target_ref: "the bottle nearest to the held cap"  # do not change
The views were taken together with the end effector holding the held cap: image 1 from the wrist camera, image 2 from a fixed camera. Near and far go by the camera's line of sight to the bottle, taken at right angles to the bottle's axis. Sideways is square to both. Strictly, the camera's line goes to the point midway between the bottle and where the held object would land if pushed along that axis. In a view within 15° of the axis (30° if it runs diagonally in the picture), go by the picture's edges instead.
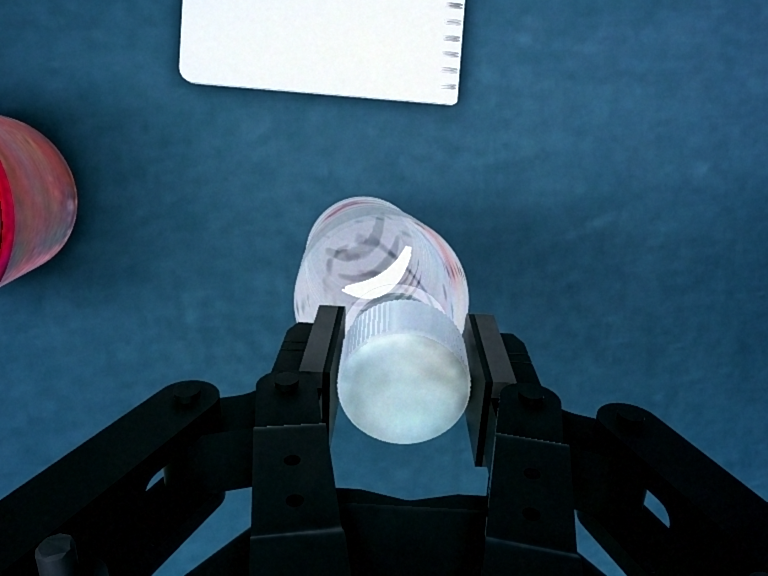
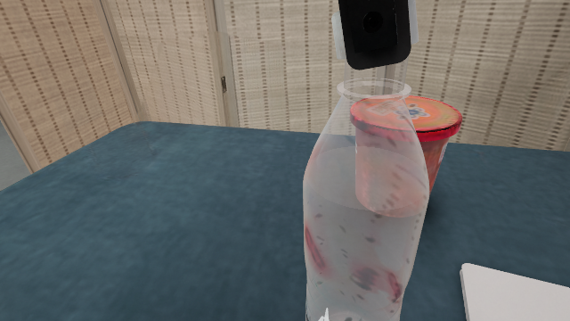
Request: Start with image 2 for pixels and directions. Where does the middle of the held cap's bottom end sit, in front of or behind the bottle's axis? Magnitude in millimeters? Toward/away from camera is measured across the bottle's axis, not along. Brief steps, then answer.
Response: Image 2: leading end at (376, 50), bottle at (373, 86)
Image 1: leading end at (403, 355), bottle at (396, 339)
Let g be the gap along the axis, d the offset away from image 2's camera, and s the offset to the right in image 2
s ≈ -0.2 mm
In image 2 it looks 14.6 mm out along the axis: 0.96 g + 0.28 d = 14.6
In image 1 it looks 0.3 mm across the axis (right is positive): -0.94 d + 0.34 s = 0.3
Solving: g = 15.3 mm, d = -0.4 mm
Final answer: in front, 0.4 mm
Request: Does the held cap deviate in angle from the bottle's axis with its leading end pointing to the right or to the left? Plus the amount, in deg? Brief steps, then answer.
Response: Leading end at (376, 50)
10 mm back along its center line: (373, 25)
If it were straight, that would be at (378, 24)
The difference has a component of 5.5 px to the left
At about 2.56 px/mm, that's 5.5 / 2.56 = 2.1 mm
Its rear end leans asin(2.1 / 10) = 12° that way, so its leading end points to the right
Final answer: right, 12°
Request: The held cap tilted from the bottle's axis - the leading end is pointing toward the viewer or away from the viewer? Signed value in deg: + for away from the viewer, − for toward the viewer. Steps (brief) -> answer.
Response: If it were straight, the held cap would be seen about 80° from end-on
It's seen about 86° from end-on
Its rear end leans 86 - 80 = 6° away from the viewer, so its leading end points toward the viewer
Final answer: -6
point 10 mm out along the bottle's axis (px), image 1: (400, 349)
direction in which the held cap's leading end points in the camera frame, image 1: [0.02, -0.40, 0.92]
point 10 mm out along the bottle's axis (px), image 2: (375, 63)
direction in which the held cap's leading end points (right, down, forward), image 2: [0.22, 0.92, 0.34]
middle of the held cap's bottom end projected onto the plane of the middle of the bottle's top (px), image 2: (372, 86)
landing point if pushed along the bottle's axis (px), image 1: (397, 339)
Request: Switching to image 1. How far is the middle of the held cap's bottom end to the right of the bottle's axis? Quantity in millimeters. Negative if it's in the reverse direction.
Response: 0.3
